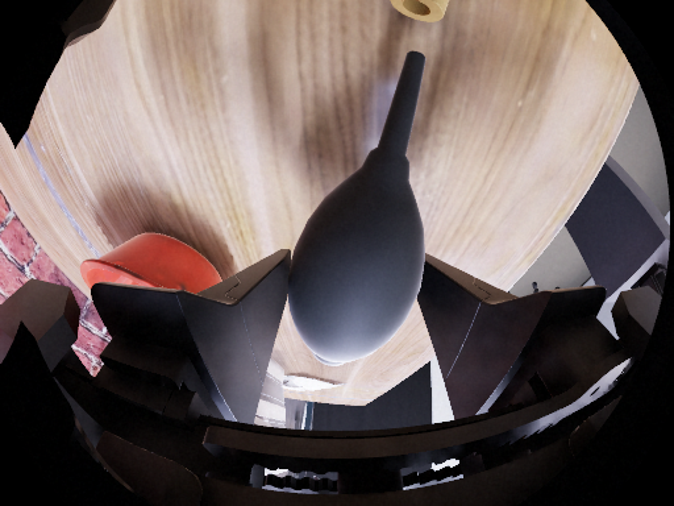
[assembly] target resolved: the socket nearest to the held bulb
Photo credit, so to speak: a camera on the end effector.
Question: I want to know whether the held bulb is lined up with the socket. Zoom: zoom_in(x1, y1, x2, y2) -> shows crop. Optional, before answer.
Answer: zoom_in(320, 0, 500, 180)
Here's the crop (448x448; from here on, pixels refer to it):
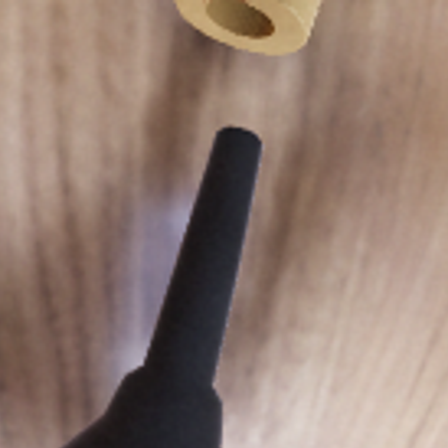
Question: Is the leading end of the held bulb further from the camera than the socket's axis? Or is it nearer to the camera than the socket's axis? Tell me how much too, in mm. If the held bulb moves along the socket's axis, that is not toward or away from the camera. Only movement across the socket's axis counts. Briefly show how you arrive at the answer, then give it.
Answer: Leading end at [240, 133], socket at [240, 19]
Gap along the axis ≈ 16.5 mm
Pushed straight in, it lands at [274, 44]
Its miss has a component of 11.0 px further from the camera
Scale that way ≈ 3.26 px/mm
Offset = 11.0 / 3.26 = 3.4 mm
So: Further, 3.4 mm
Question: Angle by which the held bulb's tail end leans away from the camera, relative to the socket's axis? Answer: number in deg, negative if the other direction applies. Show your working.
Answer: If it were straight, the held bulb would be seen about 68° from end-on
It's seen about 70° from end-on
Its tail end leans 70 - 68 = 2° further from the camera, so its leading end points nearer to the camera
So: 2
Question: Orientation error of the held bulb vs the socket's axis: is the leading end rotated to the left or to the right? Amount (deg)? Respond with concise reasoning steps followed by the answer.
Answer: Leading end at [240, 133]
30 mm back along its center line: [190, 332]
If it were straight, that would be at [167, 325]
The difference has a component of 24.2 px to the right
At about 7.51 px/mm, that's 24.2 / 7.51 = 3.2 mm
Its tail end leans asin(3.2 / 30) = 6° that way, so its leading end points to the left
So: Left, 6°
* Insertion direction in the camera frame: [0.32, -0.84, -0.44]
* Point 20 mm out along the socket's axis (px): [196, 131]
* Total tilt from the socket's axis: 6°
